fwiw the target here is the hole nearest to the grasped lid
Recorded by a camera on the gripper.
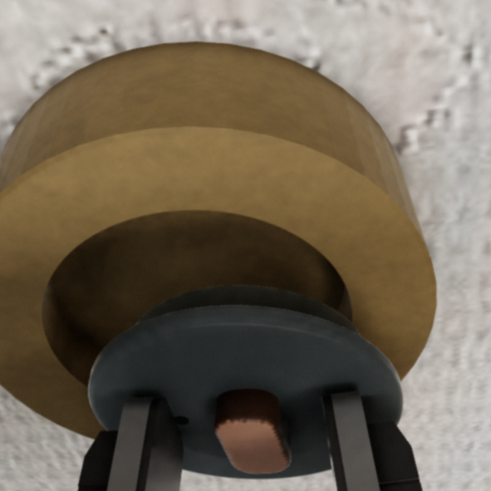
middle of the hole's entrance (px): [198, 329]
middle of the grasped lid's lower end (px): [246, 358]
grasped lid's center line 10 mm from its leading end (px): [244, 401]
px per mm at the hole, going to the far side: 3.1
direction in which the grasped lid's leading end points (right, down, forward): [0.05, -0.73, 0.68]
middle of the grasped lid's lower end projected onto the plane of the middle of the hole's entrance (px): [245, 329]
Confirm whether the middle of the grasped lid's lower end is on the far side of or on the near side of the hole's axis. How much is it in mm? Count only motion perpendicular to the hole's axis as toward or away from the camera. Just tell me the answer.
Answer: 0 mm
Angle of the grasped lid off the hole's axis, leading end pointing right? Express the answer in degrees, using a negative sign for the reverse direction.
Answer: 4
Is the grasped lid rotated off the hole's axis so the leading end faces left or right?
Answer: right
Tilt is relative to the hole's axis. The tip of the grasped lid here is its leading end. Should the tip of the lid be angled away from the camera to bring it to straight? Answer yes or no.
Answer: yes
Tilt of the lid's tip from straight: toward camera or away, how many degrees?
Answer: Toward, 6°
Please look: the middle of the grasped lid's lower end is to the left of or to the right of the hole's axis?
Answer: right
